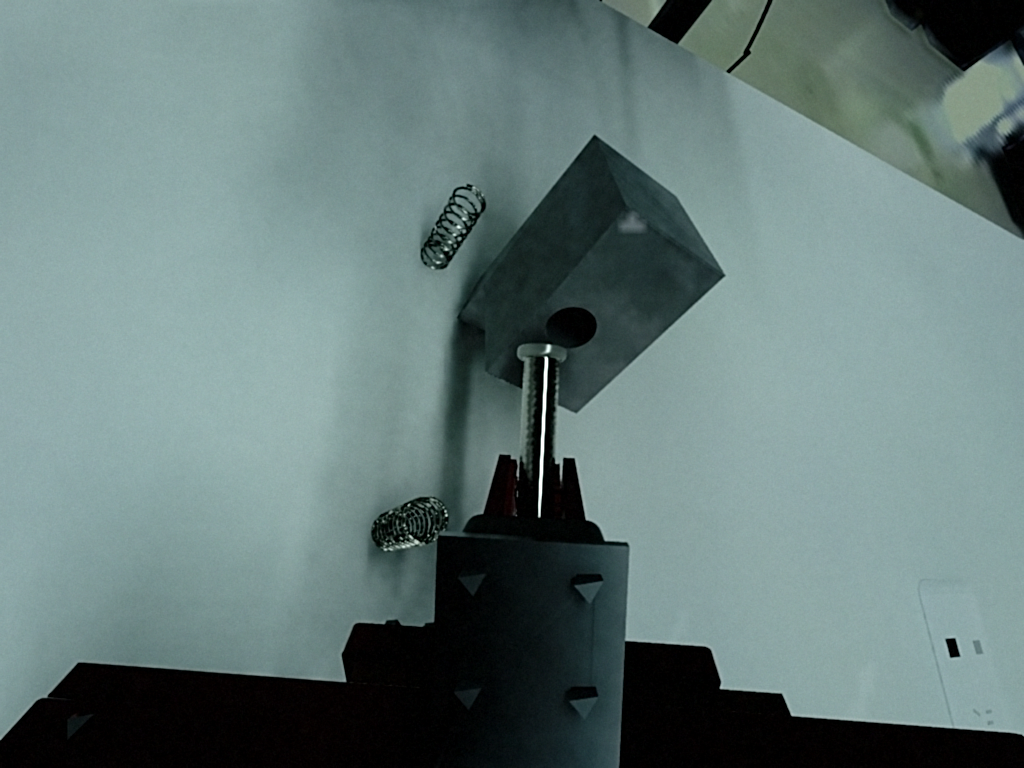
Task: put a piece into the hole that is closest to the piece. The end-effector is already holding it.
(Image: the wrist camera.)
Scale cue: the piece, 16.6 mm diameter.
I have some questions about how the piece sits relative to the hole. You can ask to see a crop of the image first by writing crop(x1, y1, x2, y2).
crop(390, 220, 660, 490)
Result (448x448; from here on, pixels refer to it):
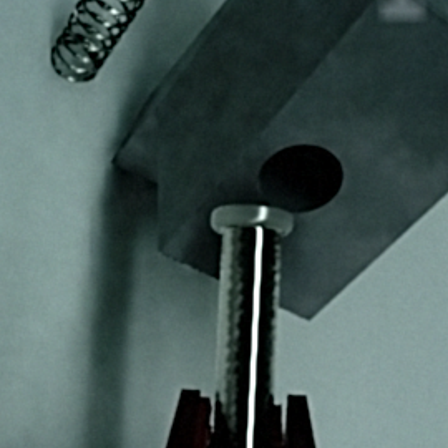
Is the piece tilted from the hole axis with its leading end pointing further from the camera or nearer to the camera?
Nearer
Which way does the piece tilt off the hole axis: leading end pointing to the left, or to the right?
Right
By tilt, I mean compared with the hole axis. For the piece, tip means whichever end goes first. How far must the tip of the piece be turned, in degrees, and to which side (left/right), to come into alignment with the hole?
11 degrees, left
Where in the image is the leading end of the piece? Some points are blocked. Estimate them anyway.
(252, 213)
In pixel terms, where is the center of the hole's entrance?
(300, 180)
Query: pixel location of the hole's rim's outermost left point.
(257, 187)
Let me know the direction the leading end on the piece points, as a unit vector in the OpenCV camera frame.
[0.05, -0.99, 0.16]
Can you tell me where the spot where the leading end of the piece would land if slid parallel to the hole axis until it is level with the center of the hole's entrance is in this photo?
(249, 190)
